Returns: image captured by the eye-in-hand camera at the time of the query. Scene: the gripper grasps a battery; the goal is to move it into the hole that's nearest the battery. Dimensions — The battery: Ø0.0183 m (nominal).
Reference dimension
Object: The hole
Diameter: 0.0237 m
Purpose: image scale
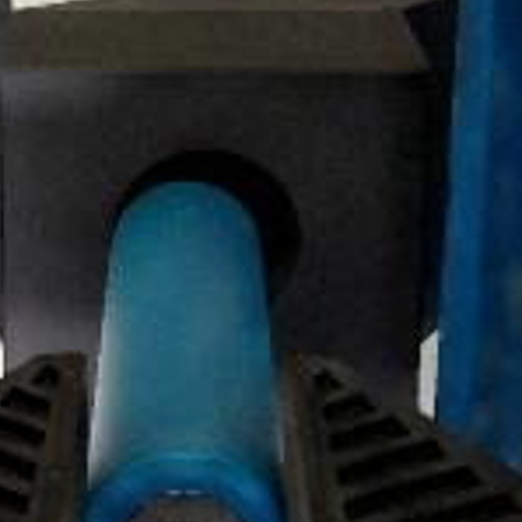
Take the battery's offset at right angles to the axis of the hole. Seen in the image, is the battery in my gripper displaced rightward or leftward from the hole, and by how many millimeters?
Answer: Leftward, 2.5 mm
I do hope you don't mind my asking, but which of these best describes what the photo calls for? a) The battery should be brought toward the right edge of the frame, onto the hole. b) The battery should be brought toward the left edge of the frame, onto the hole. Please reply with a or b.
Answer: a
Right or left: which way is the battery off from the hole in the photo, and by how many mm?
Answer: Left, 2.5 mm
